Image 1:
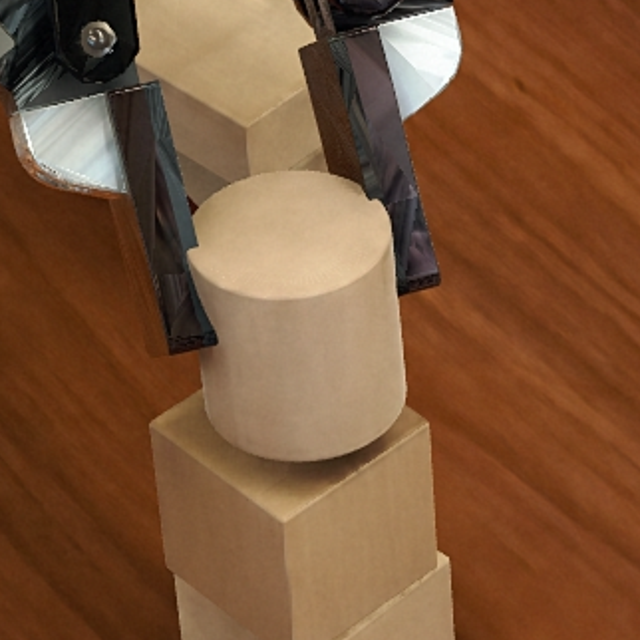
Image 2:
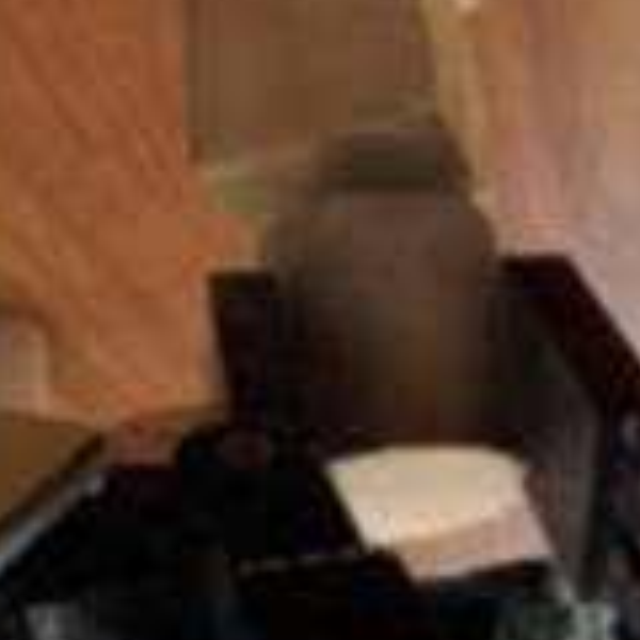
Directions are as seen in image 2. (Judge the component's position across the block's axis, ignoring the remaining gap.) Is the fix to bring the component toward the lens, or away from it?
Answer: Toward the lens, 3 mm.

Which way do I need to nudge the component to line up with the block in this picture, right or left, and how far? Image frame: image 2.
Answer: Left, 2 mm

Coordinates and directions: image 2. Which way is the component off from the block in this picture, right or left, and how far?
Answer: Right, 2 mm

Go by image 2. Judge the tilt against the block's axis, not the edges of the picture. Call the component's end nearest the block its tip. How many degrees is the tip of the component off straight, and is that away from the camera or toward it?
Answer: 3°, away from the camera

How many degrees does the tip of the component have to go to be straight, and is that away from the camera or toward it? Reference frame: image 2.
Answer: 3°, toward the camera
